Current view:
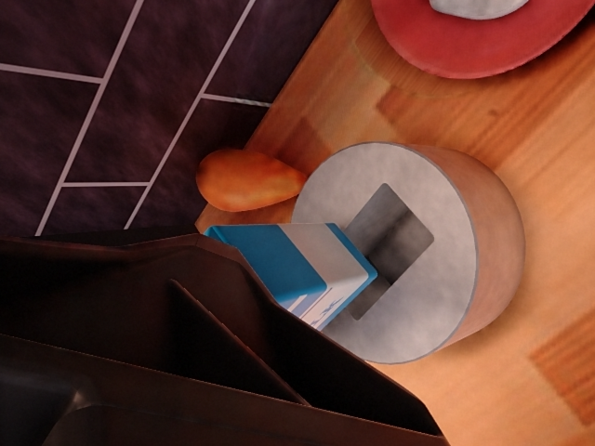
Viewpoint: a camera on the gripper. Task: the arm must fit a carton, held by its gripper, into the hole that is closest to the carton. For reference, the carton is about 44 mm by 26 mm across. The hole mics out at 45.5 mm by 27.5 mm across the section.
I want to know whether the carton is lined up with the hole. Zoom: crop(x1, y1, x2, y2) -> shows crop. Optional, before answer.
crop(150, 70, 510, 430)
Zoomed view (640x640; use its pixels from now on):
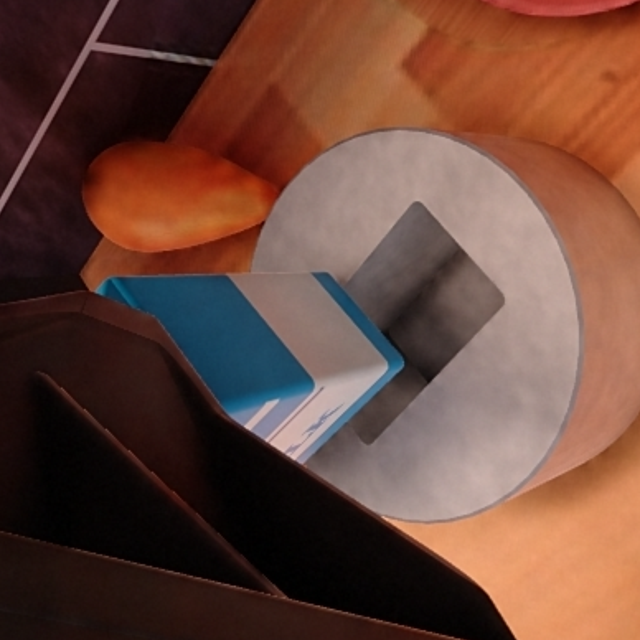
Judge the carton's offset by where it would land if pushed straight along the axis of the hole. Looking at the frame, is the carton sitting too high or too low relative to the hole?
Too low
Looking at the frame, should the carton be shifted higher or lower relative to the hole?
Higher
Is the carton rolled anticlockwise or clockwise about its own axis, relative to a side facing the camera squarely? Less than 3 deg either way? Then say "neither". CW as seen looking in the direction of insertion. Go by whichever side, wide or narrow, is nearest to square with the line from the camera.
anticlockwise
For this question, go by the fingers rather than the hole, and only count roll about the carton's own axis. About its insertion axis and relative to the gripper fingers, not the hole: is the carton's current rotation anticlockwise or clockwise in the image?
clockwise
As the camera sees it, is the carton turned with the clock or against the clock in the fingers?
with
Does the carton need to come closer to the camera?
Yes.
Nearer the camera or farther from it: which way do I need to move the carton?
Nearer the camera.
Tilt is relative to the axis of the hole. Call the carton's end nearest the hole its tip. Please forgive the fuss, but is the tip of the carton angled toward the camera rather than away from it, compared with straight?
No
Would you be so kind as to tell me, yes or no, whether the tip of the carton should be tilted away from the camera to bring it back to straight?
No
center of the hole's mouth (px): (391, 326)
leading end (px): (298, 384)
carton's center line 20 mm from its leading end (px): (251, 395)
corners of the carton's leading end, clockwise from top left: (327, 267), (410, 362), (269, 496), (198, 404)
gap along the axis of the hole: 0.0059 m
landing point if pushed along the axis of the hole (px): (315, 380)
